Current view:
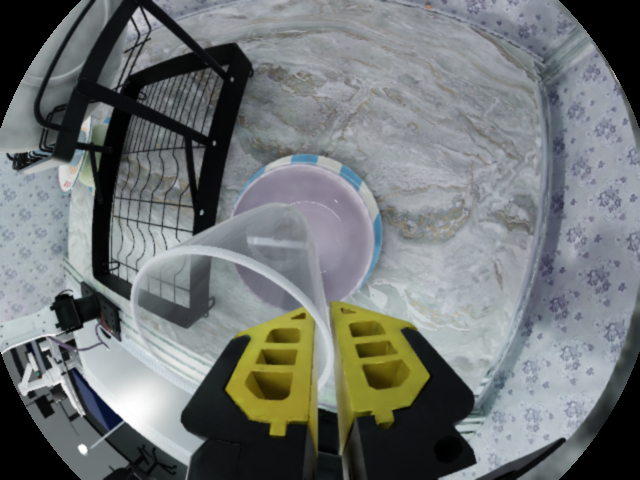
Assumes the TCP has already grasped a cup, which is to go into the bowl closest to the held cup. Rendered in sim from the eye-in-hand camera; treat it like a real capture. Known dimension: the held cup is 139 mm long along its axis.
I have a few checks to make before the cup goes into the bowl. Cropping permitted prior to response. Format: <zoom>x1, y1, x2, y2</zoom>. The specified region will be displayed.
<zoom>110, 70, 490, 450</zoom>
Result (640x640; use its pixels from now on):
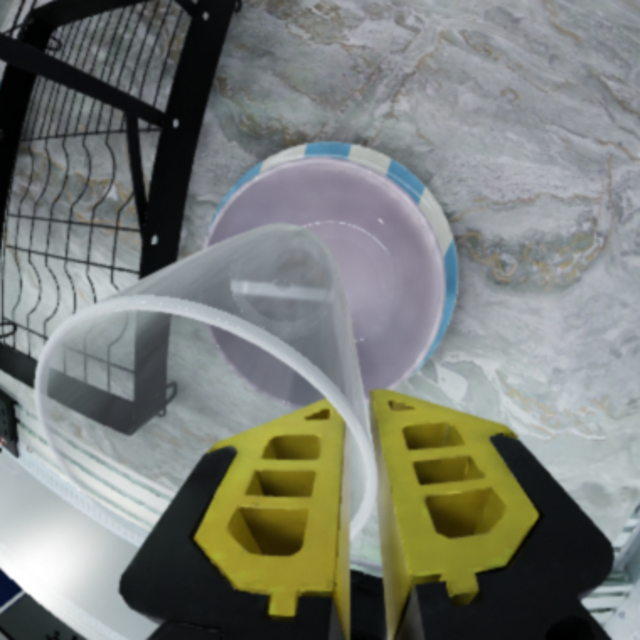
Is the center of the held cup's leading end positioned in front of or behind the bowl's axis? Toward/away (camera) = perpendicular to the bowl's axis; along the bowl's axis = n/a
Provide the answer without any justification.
Behind
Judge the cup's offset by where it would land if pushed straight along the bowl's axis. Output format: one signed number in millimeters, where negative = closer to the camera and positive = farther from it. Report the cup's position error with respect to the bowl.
7.6
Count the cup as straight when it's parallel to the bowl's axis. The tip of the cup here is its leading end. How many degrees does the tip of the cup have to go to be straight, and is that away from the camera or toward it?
5°, toward the camera
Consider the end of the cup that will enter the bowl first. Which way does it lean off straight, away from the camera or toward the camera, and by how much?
Away from the camera, 5°
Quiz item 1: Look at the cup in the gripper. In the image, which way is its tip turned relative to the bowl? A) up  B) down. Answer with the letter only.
A
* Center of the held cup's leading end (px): (283, 279)
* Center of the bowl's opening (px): (311, 287)
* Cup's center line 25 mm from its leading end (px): (274, 296)
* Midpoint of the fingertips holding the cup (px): (359, 404)
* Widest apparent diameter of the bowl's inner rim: 246 px
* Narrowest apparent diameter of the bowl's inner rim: 236 px
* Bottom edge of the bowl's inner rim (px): (339, 406)
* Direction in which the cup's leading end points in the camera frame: [0.00, -0.33, 0.94]
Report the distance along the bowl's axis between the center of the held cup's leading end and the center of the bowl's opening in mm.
Hard to tell from this far: roughly 13 to 37 mm. A closer look would settle it.
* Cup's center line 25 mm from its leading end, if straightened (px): (266, 282)
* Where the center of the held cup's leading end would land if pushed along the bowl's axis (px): (295, 277)
